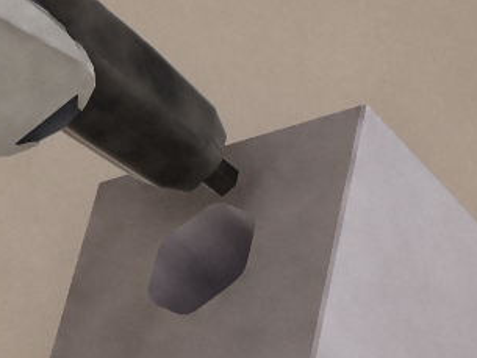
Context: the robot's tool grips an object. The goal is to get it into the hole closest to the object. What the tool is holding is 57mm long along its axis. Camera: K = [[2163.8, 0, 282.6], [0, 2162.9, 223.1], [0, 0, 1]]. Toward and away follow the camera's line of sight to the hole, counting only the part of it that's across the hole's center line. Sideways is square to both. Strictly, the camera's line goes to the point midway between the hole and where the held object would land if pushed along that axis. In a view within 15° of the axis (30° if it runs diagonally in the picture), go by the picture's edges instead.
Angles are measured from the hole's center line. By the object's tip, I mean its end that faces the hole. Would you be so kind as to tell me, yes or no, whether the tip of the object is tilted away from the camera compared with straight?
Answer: No
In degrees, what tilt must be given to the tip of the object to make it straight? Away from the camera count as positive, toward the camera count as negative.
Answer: +1.8°
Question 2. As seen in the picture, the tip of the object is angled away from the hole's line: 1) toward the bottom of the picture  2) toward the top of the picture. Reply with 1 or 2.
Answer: 2
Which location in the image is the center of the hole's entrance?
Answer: [201, 257]
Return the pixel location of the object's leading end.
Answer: [225, 181]
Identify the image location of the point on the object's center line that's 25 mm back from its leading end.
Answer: [116, 96]
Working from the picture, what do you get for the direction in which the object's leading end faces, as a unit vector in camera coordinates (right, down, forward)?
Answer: [0.64, 0.50, 0.58]
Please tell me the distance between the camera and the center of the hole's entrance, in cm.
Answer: 33.8 cm
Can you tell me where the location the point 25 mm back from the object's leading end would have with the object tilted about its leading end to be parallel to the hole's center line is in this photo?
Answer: [128, 87]
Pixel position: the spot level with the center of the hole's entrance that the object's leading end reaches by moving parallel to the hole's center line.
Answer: [235, 191]
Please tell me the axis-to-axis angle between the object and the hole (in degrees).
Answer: 5.2°
